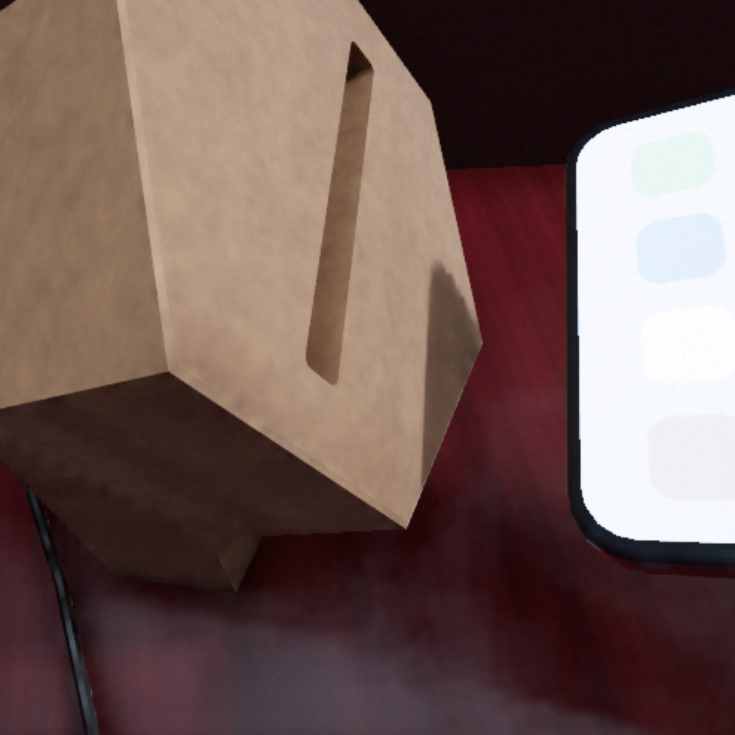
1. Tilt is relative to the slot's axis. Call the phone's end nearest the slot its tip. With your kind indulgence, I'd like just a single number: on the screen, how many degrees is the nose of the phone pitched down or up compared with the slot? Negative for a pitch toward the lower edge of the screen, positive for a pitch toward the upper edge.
+4°
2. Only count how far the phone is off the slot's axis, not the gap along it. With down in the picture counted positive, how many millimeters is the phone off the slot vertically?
32.0 mm
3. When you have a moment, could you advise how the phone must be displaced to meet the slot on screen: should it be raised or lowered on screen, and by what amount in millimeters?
Raised, 32.0 mm
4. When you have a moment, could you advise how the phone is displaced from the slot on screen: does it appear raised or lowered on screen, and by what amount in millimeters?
Lowered, 32.0 mm
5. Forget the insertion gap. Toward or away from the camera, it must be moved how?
Toward the camera
